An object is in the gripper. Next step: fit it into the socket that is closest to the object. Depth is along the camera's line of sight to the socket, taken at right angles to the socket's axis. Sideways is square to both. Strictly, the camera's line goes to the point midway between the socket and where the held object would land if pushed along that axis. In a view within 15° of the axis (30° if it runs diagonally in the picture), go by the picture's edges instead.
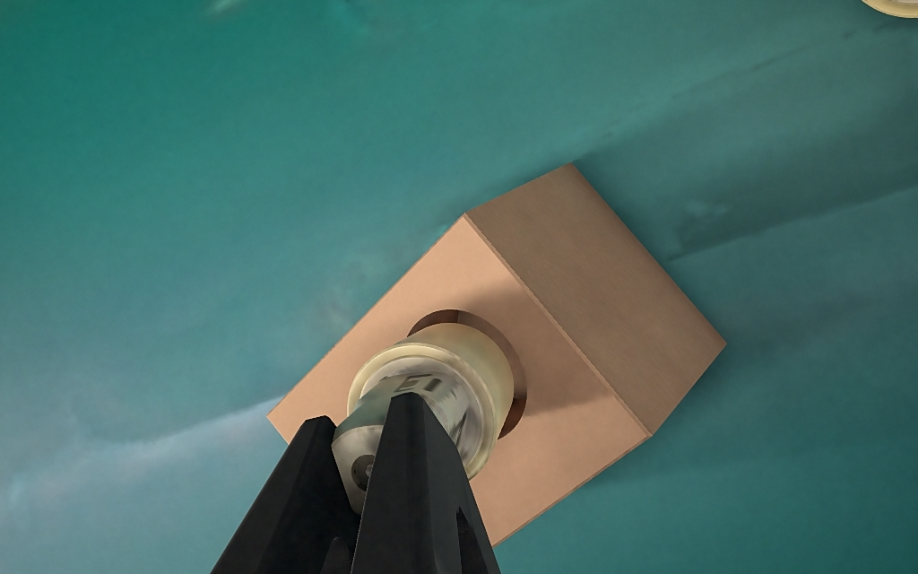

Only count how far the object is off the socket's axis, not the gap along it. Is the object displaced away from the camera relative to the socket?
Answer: No
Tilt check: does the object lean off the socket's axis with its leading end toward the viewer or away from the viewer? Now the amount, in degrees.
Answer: away, 16°
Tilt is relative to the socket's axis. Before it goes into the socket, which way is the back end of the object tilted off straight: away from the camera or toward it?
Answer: The back end is tilted 16° toward the camera.
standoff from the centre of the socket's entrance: 5.4 mm
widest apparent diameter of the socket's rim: 144 px
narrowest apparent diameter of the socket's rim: 113 px
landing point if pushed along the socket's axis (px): (470, 370)
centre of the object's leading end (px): (454, 382)
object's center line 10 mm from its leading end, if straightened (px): (422, 406)
